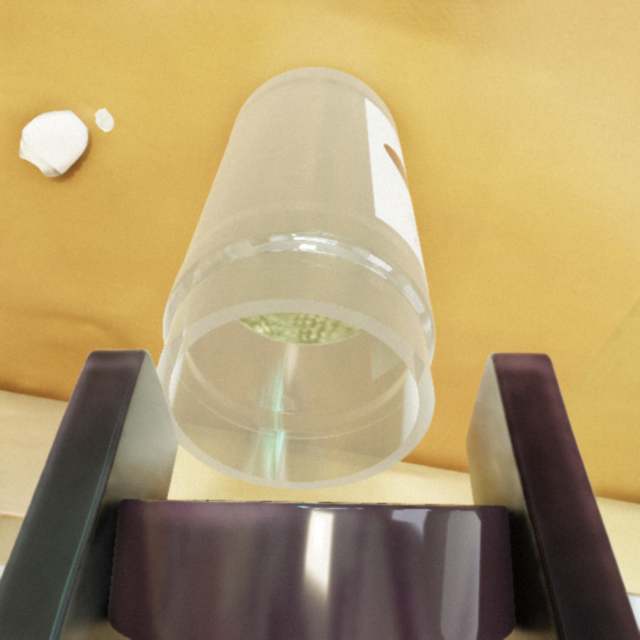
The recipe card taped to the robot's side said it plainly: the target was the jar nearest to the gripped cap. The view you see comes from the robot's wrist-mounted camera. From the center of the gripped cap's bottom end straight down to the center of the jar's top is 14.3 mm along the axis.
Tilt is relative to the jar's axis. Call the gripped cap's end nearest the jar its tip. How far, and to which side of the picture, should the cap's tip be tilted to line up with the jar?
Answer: 2° to the right

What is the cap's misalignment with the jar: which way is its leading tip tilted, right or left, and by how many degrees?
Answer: Left, 2 degrees

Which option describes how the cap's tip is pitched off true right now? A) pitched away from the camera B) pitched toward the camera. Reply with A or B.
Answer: B

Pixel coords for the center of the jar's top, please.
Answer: (293, 408)

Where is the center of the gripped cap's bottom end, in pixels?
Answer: (314, 502)

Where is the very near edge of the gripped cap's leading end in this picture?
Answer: (326, 503)

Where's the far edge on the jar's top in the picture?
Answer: (290, 489)

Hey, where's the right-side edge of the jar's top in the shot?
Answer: (433, 417)

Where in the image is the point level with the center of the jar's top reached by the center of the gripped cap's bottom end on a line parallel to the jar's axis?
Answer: (317, 411)
